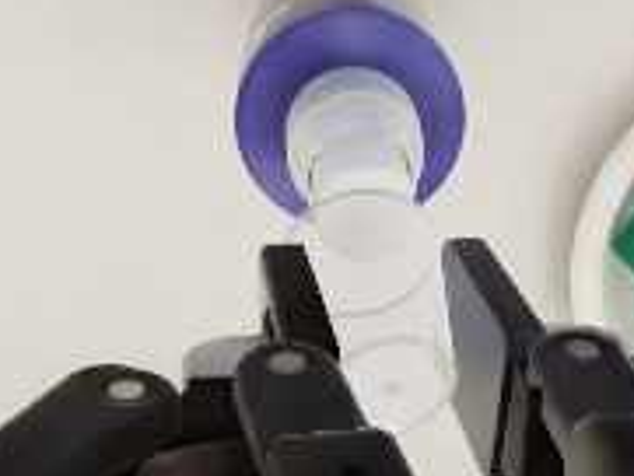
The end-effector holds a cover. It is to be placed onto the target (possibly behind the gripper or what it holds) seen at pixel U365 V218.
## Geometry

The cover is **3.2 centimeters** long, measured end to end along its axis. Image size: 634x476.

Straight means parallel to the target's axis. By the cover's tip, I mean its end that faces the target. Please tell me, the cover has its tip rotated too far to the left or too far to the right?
Too far to the left.
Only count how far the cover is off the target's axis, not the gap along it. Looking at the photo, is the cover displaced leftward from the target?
Yes
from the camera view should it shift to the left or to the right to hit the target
to the right
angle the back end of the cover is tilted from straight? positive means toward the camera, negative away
-13°
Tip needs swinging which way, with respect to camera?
Away from the camera.
